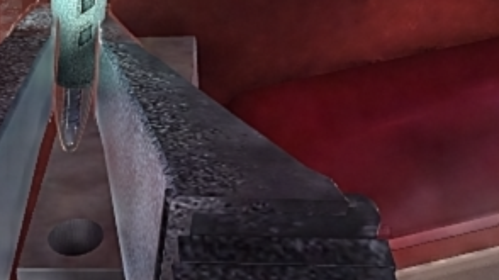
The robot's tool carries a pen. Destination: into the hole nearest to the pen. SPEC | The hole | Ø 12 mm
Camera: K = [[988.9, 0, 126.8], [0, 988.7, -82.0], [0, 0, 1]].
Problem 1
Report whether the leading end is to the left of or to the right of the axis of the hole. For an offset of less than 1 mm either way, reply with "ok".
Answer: ok
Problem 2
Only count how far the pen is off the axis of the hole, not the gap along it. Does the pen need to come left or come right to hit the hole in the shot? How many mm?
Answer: Left, 0.6 mm
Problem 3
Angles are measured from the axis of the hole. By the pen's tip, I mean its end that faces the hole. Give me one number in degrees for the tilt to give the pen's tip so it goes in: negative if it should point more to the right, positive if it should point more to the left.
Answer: -9°
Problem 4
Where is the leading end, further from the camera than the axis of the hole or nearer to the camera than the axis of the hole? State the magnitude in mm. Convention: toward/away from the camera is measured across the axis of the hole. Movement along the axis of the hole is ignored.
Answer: 2.5 mm further
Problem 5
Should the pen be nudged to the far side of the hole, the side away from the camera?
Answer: No
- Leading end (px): (68, 148)
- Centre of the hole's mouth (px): (75, 236)
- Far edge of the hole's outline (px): (73, 219)
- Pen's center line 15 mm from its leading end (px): (73, 85)
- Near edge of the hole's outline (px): (77, 255)
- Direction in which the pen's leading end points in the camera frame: [-0.08, 0.94, 0.34]
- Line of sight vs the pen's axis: 57°
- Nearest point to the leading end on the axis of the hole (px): (66, 156)
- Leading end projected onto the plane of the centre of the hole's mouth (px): (77, 228)
